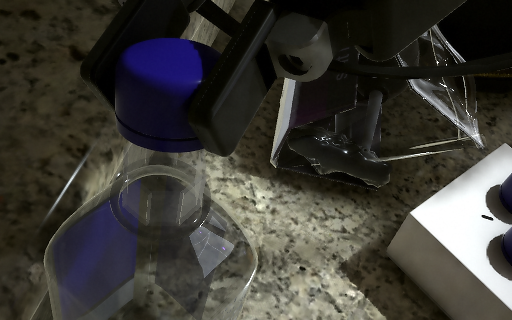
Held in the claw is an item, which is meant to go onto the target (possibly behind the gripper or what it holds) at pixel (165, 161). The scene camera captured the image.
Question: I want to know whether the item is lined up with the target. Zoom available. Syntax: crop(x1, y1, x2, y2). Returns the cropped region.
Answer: crop(30, 0, 290, 260)
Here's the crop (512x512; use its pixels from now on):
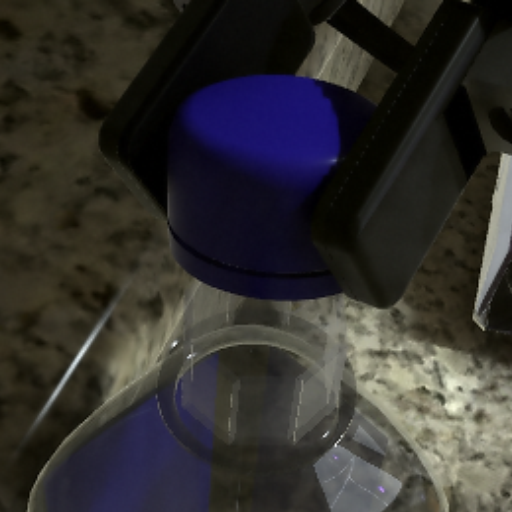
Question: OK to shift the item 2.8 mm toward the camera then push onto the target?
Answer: Not yet. Tilt the item's back end 3.6° right and 17.9° toward the camera, pivoting on its leading end. Then make that move, and guide it straight on.
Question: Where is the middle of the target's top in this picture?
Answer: [266, 317]
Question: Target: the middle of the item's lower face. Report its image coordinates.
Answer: [280, 241]
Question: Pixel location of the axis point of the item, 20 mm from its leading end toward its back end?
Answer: [285, 110]
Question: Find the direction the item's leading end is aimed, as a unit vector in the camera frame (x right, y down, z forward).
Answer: [-0.11, 0.83, 0.54]
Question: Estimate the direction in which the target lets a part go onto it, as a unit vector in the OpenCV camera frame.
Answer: [-0.18, 0.62, 0.77]
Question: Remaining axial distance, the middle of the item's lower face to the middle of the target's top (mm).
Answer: 14.0 mm
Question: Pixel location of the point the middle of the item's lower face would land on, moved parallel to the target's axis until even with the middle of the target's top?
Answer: [273, 303]
